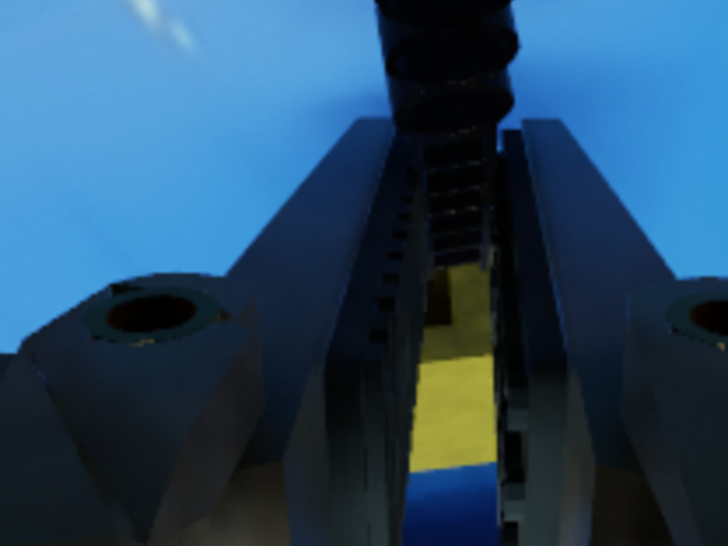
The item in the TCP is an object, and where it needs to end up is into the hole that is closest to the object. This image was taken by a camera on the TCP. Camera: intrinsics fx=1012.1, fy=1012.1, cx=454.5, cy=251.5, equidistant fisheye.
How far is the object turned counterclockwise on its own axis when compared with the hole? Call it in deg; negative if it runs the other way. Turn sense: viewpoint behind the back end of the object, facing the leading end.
3

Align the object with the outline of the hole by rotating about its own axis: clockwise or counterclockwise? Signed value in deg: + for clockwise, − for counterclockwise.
3

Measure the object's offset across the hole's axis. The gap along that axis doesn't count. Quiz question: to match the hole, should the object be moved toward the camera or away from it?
Away from it

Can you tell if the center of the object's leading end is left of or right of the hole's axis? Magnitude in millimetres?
6.8 mm right

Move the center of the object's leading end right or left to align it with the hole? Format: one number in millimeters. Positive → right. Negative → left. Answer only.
-6.8

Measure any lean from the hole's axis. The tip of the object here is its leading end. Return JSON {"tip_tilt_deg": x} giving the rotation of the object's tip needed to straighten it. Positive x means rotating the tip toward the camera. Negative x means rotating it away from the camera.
{"tip_tilt_deg": 13}

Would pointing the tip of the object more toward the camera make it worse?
No

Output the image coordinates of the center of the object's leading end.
(454, 258)

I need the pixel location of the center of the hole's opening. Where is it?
(405, 296)

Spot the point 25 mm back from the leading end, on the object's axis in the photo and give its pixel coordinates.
(452, 182)

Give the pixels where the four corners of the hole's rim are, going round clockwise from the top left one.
(355, 268), (448, 257), (457, 324), (360, 335)

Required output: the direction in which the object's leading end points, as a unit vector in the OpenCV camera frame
[0.01, 0.30, 0.95]

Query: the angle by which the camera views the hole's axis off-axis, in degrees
29

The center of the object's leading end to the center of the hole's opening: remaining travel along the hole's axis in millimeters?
13.2 mm

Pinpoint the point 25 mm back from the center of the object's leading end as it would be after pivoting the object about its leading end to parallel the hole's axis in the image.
(447, 132)

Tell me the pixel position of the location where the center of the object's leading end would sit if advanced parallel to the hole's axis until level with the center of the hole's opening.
(457, 308)
